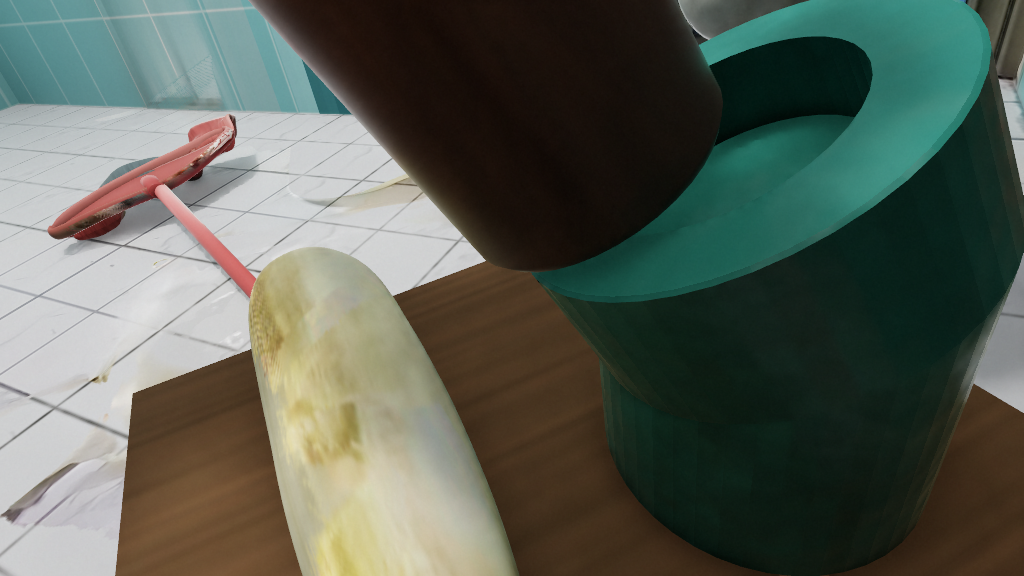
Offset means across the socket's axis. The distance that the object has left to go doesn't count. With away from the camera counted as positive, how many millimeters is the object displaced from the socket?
2.2 mm
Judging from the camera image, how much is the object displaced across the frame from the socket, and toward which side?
25.8 mm toward the left
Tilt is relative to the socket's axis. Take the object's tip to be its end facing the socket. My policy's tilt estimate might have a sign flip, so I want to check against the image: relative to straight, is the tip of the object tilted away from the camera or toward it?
The tip is tilted away from the camera.
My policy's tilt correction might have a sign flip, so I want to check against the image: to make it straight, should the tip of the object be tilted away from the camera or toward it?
The tip should be tilted toward the camera.
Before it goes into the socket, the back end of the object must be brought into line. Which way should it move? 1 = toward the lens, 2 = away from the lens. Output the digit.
2
